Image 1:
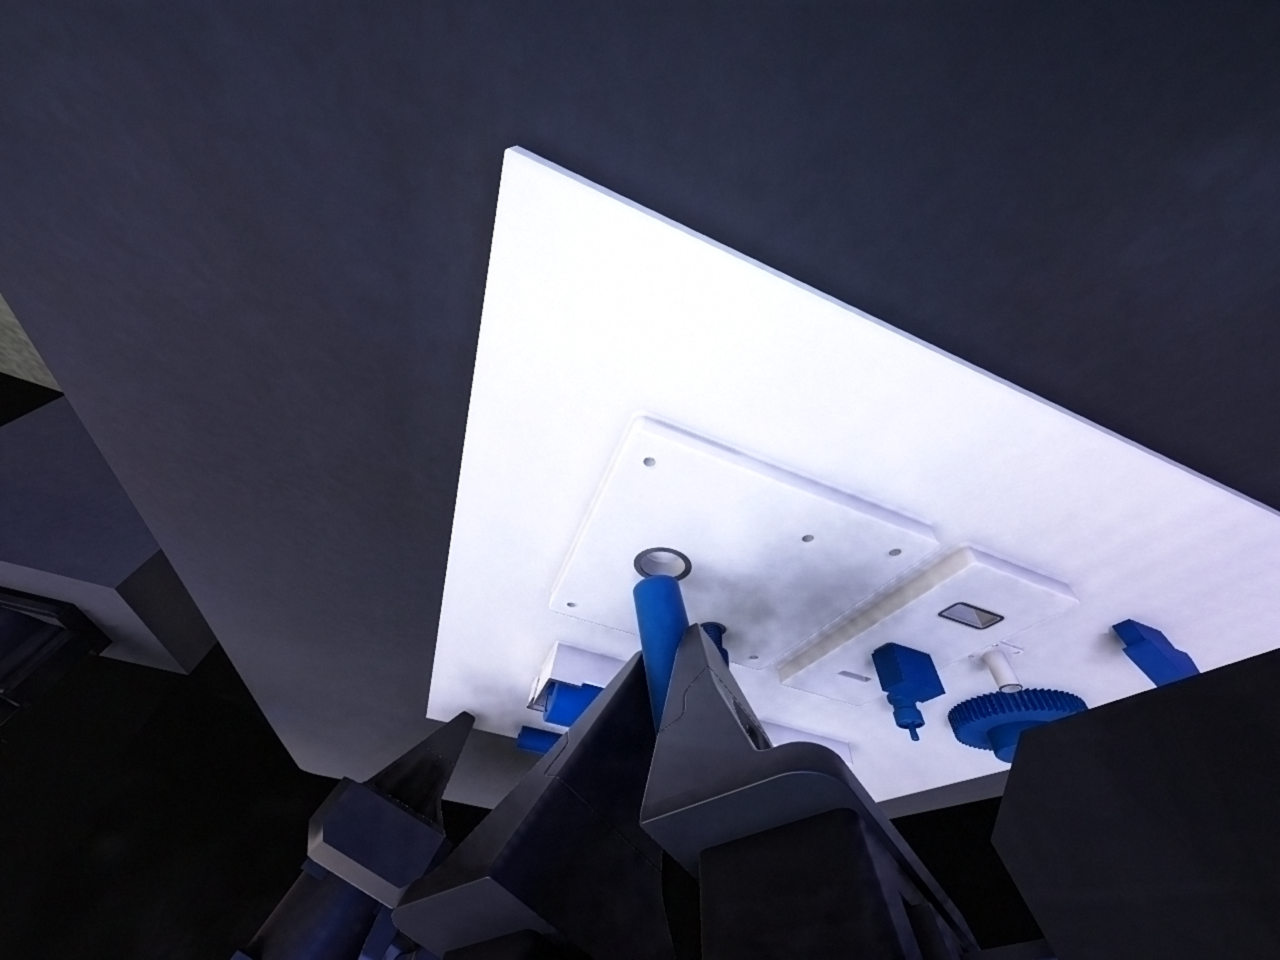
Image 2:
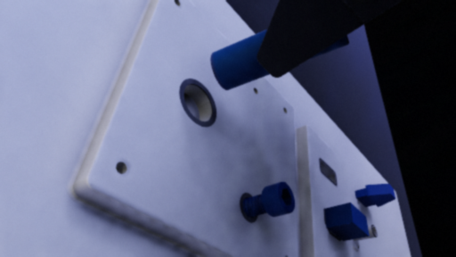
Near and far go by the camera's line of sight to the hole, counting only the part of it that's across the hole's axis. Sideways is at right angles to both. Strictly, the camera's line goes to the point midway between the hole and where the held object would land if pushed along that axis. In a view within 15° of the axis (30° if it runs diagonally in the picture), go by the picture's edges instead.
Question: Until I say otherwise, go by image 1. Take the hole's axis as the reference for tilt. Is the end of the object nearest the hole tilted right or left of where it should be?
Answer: left
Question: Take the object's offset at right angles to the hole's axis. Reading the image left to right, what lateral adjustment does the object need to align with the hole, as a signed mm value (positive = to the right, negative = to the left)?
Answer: +1.8 mm
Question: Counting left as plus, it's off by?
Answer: 1.8 mm
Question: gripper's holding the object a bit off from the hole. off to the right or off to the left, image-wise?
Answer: to the left
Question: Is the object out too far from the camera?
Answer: No
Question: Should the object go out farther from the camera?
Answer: Yes
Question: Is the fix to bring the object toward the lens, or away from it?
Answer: Away from the lens, 7.0 mm.
